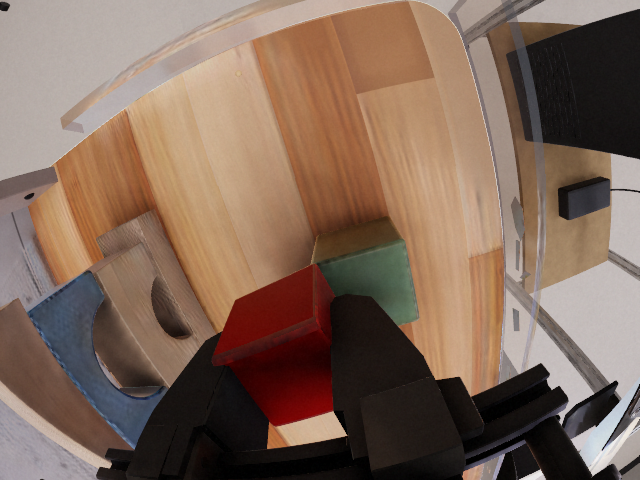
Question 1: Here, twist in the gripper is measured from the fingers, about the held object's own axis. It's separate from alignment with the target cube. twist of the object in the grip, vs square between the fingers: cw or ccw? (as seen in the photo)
ccw

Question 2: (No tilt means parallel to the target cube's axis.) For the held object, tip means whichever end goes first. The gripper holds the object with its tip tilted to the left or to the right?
The tip is tilted to the left.

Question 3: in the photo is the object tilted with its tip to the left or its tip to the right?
left

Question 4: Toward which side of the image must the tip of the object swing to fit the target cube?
Right

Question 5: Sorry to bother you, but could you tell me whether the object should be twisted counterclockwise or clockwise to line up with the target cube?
Clockwise

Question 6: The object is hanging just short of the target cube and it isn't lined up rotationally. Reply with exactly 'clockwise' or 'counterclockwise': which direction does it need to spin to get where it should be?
clockwise

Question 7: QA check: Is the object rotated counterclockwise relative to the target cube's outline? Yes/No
Yes

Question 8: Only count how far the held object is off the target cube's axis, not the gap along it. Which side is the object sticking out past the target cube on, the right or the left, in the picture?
left

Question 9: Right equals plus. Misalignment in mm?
-22.0 mm

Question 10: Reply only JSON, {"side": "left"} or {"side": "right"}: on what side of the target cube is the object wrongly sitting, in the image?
{"side": "left"}

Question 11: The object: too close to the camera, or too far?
Too far
